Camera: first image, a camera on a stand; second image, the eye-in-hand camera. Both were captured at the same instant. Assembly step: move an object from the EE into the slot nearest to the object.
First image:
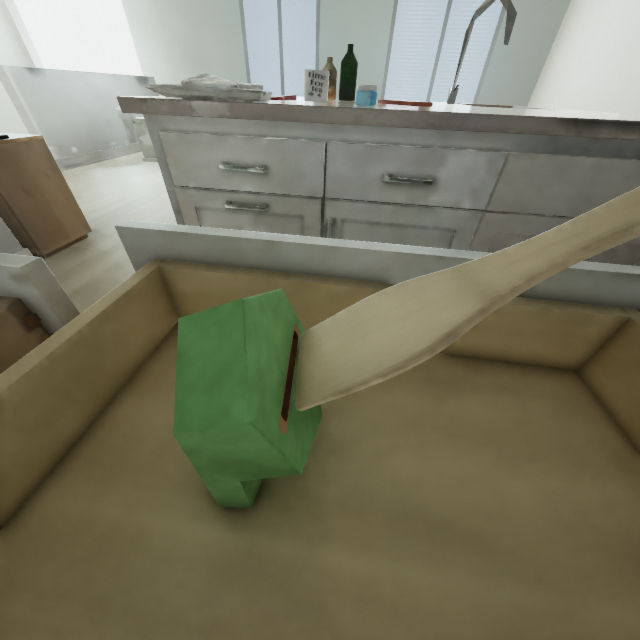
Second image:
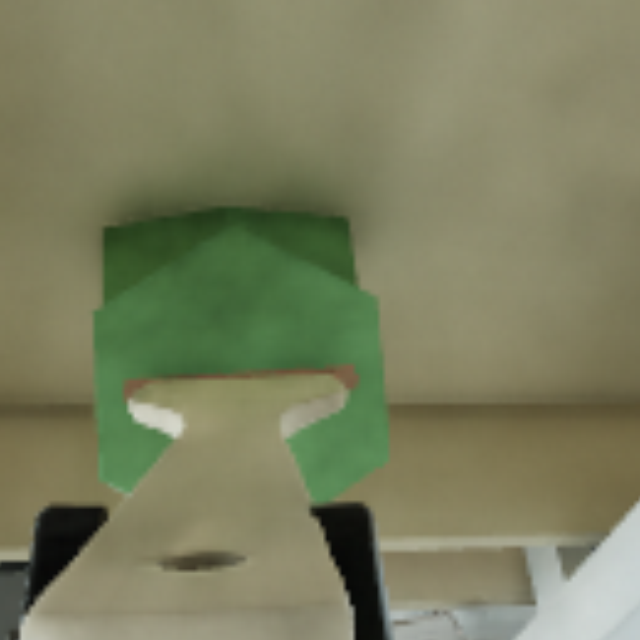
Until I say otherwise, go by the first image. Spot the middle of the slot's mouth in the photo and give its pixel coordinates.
(291, 369)

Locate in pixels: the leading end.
(298, 368)

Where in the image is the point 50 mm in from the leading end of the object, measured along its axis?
(375, 333)

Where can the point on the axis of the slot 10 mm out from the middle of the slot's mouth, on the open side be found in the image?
(306, 366)

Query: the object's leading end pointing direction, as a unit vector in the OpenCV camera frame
[-0.84, 0.43, 0.32]

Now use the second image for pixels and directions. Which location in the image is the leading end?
(241, 382)

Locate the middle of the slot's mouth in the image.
(241, 384)

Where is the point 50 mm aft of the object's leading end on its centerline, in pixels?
(238, 395)

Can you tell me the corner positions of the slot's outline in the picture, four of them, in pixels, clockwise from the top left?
(143, 380), (337, 368), (338, 389), (144, 401)

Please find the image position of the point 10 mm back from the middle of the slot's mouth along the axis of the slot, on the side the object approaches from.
(242, 380)

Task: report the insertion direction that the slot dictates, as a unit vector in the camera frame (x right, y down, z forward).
[-0.09, 0.22, 0.97]

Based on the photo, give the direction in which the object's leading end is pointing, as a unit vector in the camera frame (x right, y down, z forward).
[-0.05, 0.01, 1.00]

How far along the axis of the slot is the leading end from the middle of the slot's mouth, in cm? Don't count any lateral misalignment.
0.43 cm

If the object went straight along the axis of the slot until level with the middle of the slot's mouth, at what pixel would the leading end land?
(241, 383)

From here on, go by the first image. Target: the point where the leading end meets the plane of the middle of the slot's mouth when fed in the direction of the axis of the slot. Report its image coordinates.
(291, 369)

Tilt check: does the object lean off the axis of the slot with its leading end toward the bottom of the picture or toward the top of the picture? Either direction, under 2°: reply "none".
Down

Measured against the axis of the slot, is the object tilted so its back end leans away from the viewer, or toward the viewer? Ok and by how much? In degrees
Toward, 7°

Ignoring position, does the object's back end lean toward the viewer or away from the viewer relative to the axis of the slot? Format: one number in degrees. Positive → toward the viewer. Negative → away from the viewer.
7

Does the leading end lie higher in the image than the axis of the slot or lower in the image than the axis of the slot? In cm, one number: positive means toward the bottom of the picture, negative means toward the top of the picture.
0.01

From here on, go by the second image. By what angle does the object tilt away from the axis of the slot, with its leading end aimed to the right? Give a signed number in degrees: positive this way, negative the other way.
2

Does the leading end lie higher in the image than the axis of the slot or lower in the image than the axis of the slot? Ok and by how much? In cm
Higher, 0.03 cm
